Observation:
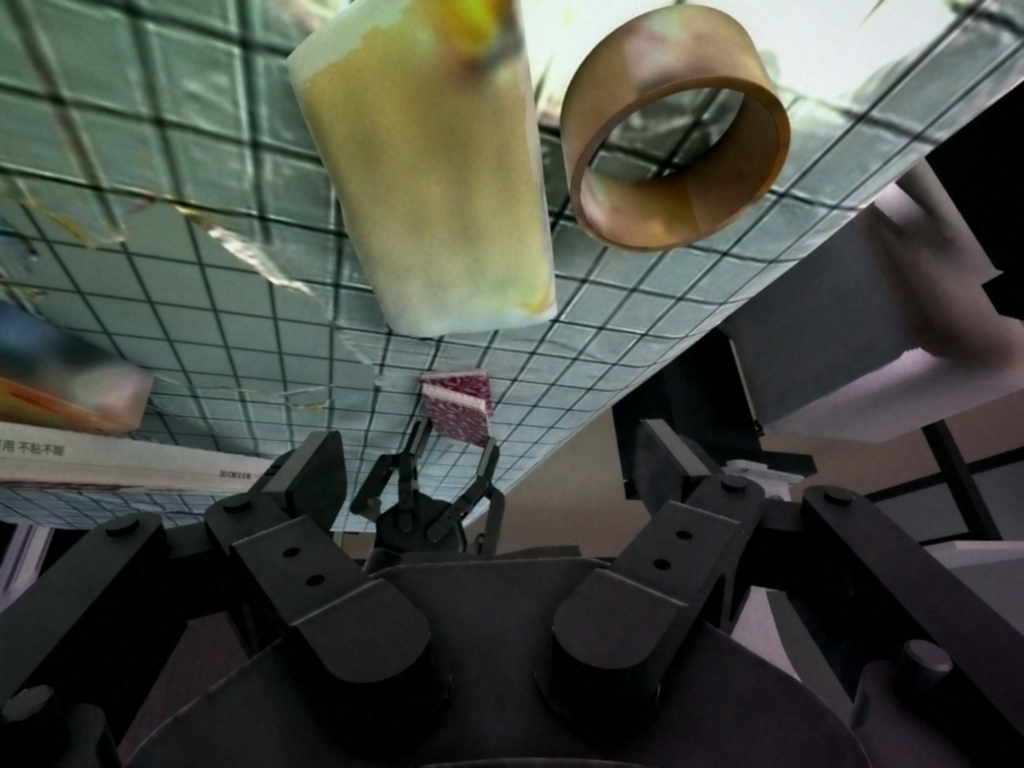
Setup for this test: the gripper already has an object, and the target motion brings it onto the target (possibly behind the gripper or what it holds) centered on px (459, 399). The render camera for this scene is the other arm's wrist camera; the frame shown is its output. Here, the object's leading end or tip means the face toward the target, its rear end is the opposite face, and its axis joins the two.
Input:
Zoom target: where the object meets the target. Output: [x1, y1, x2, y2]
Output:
[390, 310, 550, 470]
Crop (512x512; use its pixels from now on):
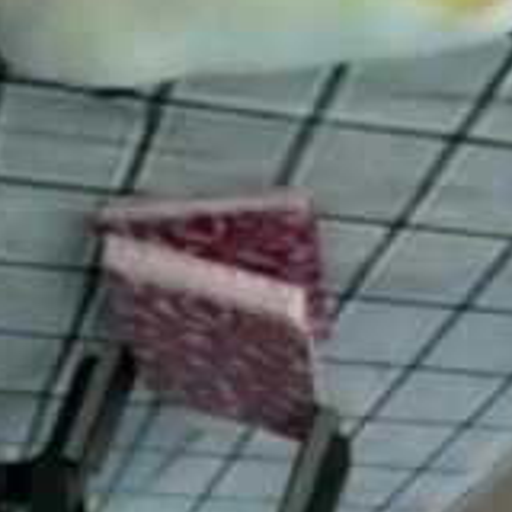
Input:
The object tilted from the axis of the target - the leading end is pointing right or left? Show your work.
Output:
Leading end at [222, 331]
10 mm back along its center line: [209, 362]
If it were straight, that would be at [222, 364]
The difference has a component of 12.9 px left
At about 3.56 px/mm, that's 12.9 / 3.56 = 3.6 mm
Its rear end leans asin(3.6 / 10) = 21° that way, so its leading end points right
=> right
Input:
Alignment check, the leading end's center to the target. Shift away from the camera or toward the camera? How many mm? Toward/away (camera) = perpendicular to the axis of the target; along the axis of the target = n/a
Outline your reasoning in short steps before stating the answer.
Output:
Leading end at [222, 331], target at [220, 286]
Gap along the axis ≈ 14.1 mm
Pushed straight on, it lands at [222, 287]
Its miss has a component of 0.3 px away from the camera
Scale that way ≈ 1.52 px/mm
Offset = 0.3 / 1.52 = 0.2 mm
=> 0.2 mm toward
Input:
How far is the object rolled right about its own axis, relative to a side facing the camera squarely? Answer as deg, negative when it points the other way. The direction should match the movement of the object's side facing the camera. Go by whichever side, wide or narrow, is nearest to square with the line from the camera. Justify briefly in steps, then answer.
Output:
Across its leading end, its midline runs from [128, 304] to [318, 359]
Square to the camera, that would run from [127, 293] to [316, 370]
So it's rolled about 16° left
=> -16
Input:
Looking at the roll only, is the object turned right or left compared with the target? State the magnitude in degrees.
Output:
2° right
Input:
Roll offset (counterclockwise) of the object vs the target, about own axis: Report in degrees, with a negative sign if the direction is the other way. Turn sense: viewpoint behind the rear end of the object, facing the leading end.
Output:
-2
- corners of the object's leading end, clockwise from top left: [100, 231], [306, 289], [327, 418], [152, 366]
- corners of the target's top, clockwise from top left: [85, 222], [305, 206], [335, 341], [149, 354]
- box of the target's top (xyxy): [85, 206, 335, 354]
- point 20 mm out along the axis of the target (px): [221, 350]
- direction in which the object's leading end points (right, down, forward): [0.31, -0.84, 0.45]
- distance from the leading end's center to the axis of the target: 0.5 mm
